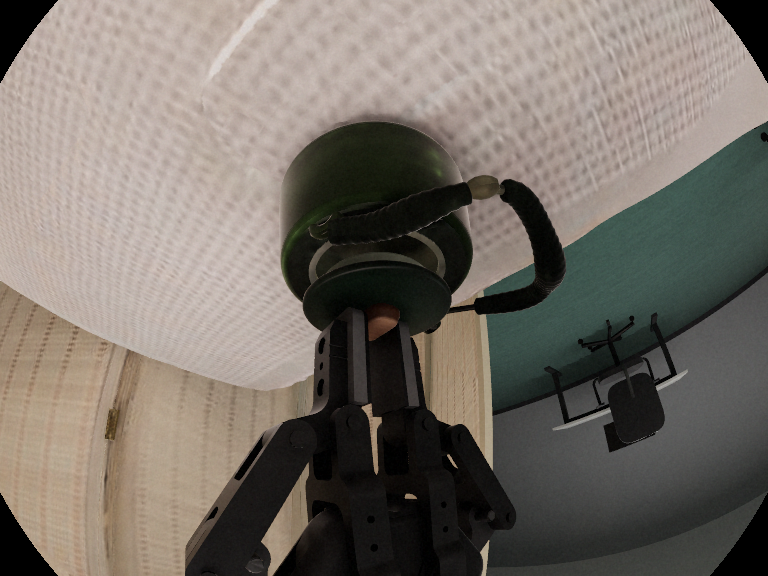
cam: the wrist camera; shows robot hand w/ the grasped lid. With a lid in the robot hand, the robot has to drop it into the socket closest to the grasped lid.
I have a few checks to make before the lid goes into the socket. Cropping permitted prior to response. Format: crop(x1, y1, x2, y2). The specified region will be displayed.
crop(240, 160, 450, 370)
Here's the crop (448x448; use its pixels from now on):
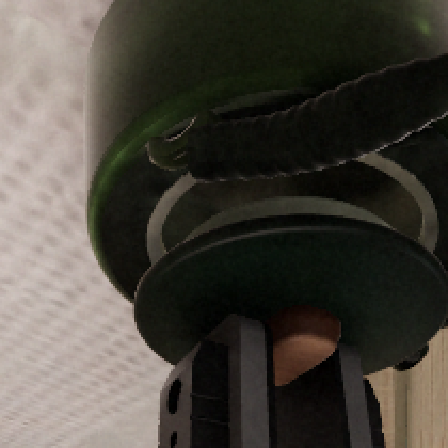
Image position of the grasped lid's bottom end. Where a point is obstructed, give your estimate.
[290, 269]
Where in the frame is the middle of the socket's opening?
[293, 250]
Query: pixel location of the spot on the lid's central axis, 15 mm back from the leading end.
[294, 333]
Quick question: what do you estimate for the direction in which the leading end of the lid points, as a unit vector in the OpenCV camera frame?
[-0.06, -0.83, 0.56]
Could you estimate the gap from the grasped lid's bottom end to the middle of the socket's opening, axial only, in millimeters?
2.5
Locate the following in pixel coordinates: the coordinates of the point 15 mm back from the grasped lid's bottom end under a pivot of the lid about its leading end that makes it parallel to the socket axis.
[294, 332]
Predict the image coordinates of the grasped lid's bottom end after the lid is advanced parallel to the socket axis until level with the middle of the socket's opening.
[289, 259]
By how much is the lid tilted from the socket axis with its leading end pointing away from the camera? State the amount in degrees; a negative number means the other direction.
-2
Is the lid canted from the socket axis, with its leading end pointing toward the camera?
Yes
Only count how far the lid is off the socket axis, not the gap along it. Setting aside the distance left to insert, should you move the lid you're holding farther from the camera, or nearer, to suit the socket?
Nearer
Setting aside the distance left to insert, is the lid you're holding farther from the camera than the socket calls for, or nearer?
Farther
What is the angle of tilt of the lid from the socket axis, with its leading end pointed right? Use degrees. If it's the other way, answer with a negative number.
0
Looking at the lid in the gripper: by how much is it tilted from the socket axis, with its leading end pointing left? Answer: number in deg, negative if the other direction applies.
0
